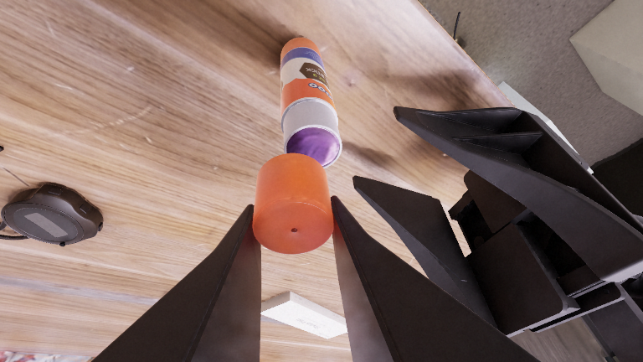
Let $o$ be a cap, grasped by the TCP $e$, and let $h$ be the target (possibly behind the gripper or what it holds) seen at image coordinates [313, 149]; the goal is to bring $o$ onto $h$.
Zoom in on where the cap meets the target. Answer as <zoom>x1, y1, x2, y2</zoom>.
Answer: <zoom>200, 70, 400, 270</zoom>
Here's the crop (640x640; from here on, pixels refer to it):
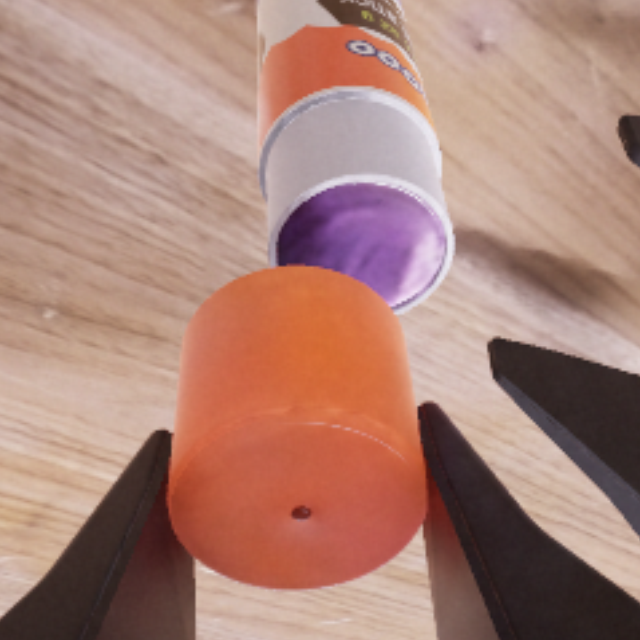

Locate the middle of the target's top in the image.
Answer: (361, 254)

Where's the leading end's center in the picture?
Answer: (295, 359)

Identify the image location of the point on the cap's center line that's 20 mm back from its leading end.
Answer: (299, 479)

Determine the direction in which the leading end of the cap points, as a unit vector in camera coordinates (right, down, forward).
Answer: [-0.10, -0.62, 0.78]

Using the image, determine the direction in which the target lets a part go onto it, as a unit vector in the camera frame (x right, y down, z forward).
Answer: [-0.11, -0.70, 0.71]

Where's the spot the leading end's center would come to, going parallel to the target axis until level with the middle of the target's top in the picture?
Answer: (291, 277)

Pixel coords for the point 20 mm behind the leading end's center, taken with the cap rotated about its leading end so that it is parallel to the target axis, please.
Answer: (301, 493)

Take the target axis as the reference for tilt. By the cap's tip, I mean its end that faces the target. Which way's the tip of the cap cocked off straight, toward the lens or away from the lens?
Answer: Away

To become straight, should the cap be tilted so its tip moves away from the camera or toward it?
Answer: It should be tilted so its tip moves toward the camera.

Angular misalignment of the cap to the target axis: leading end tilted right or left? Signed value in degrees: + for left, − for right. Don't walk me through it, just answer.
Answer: 0

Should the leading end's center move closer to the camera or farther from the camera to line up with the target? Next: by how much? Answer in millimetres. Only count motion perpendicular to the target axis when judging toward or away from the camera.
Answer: Closer, 3 mm

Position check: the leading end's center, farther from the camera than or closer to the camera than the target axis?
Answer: Farther

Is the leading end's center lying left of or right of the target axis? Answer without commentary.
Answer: Left

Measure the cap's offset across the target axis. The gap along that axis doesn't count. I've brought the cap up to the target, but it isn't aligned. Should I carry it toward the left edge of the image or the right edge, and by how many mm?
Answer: The right edge, 10 mm

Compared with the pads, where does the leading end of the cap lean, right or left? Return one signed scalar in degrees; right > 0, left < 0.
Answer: 0
